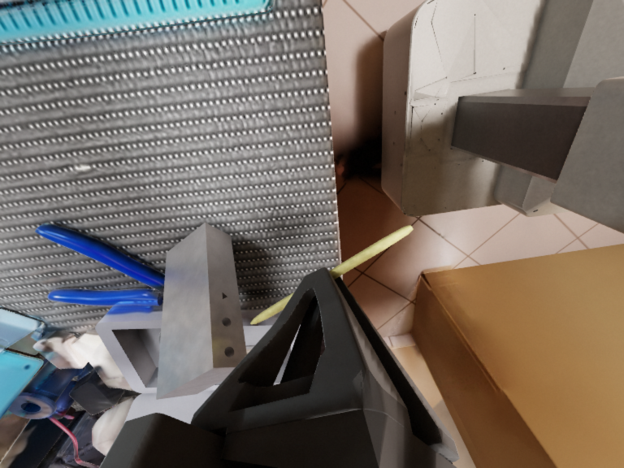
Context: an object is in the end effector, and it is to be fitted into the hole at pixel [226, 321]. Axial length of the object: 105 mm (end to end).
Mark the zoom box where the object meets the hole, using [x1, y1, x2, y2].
[200, 280, 300, 380]
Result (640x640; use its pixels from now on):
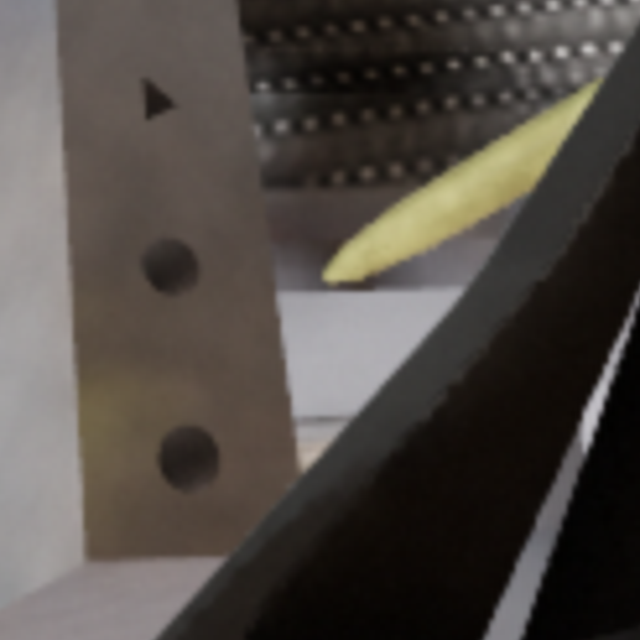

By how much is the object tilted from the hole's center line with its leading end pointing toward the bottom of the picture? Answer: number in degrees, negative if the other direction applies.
+1

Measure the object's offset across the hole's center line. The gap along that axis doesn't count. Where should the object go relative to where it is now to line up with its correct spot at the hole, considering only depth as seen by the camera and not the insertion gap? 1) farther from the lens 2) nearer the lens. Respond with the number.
2

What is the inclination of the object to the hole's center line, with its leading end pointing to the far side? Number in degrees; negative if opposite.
0
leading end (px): (329, 276)
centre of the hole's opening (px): (171, 266)
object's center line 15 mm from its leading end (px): (451, 202)
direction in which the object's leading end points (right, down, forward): [-0.80, 0.54, 0.25]
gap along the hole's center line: 12.9 mm
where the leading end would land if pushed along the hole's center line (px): (228, 335)
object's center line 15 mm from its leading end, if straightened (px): (452, 204)
